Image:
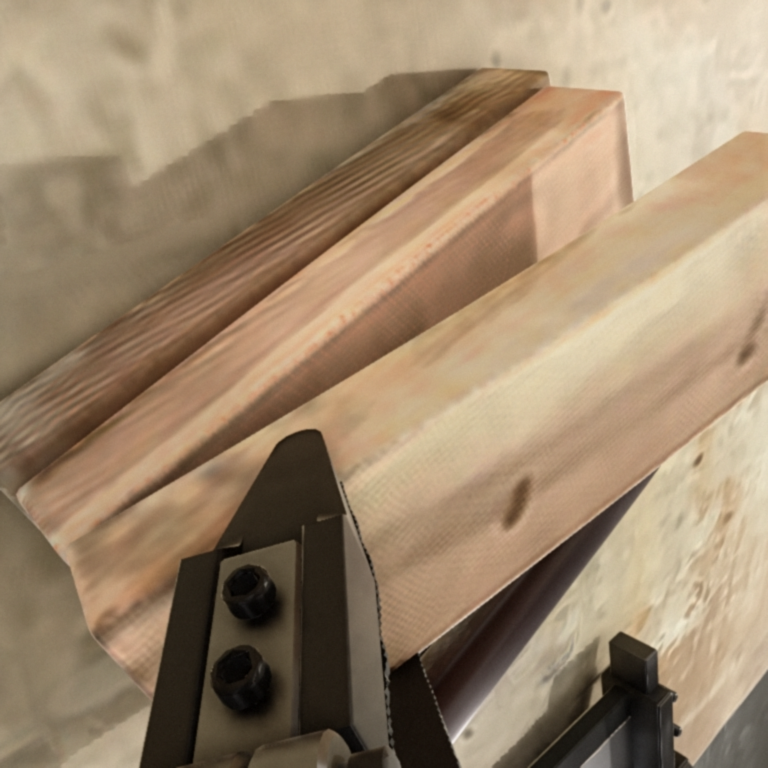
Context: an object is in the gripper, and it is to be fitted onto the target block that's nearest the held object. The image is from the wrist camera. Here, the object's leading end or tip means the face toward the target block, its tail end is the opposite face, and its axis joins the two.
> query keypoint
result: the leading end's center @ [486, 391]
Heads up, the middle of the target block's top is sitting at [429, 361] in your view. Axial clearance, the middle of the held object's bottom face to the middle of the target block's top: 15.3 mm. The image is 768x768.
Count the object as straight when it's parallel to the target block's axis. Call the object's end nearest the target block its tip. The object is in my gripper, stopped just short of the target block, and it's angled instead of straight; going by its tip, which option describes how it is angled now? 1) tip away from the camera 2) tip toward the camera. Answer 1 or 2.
1
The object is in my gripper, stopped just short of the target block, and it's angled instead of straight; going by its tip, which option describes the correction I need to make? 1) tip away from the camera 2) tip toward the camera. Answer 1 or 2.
2
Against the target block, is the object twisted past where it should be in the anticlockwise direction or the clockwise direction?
clockwise
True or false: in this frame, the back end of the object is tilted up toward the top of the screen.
False
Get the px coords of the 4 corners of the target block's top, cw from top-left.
[53, 552], [627, 87], [641, 253], [191, 691]
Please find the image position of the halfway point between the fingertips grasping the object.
[343, 524]
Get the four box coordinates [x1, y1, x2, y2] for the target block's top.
[53, 87, 641, 691]
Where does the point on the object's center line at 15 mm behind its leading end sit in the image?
[536, 421]
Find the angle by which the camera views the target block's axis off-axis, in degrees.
50
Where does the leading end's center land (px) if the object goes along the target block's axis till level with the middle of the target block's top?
[433, 368]
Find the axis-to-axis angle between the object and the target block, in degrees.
10
